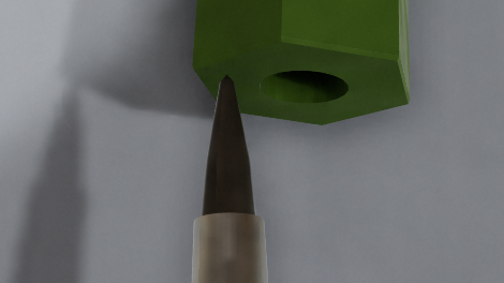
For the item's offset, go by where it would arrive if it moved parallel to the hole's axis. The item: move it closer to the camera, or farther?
Farther

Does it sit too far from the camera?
No.

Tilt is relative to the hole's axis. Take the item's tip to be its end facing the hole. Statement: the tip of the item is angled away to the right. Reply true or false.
false

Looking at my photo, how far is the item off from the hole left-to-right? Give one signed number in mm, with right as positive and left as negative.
-8.9 mm
